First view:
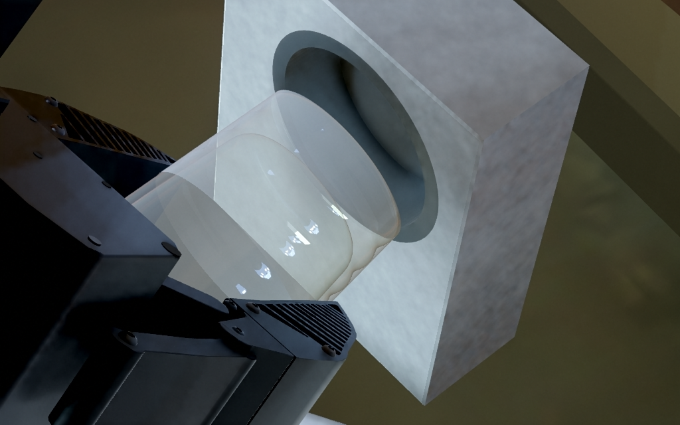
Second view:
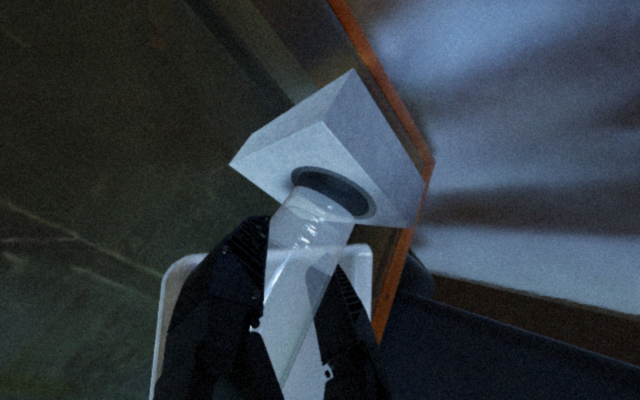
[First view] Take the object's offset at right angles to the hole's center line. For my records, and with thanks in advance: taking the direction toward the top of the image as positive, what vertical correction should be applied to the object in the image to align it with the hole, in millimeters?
+3.0 mm

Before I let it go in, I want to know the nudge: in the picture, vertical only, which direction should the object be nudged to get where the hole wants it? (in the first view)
Up

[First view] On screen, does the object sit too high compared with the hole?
No

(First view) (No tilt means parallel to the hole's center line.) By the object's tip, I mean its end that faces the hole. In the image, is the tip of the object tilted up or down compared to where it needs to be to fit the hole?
up

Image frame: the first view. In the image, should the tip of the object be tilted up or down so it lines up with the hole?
down

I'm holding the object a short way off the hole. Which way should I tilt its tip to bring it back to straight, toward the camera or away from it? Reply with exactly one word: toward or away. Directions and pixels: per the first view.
away

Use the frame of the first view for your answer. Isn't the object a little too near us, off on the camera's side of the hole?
No

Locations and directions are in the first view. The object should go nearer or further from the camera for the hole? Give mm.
Nearer, 3.2 mm.
